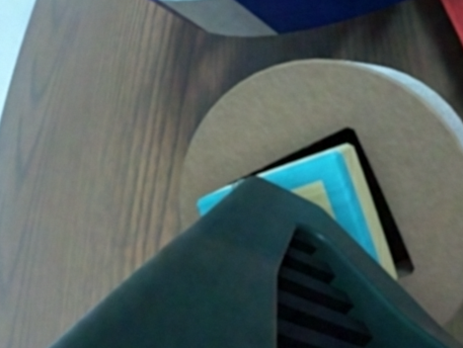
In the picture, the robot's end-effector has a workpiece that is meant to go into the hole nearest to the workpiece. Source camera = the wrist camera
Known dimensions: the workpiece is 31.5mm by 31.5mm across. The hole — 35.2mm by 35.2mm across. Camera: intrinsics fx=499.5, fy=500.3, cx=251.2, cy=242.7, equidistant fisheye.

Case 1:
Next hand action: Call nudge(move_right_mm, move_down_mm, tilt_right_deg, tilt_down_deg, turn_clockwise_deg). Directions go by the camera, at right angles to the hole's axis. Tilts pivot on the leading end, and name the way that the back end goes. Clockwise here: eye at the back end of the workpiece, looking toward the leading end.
nudge(0.1, 0.1, -2, 0, -5)
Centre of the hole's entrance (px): (316,227)
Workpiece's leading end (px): (311,231)
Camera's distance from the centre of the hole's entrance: 11.4 cm
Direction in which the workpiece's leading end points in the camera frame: [0.40, -0.31, 0.86]
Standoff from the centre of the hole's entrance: 3.6 mm
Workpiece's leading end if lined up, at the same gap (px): (311,231)
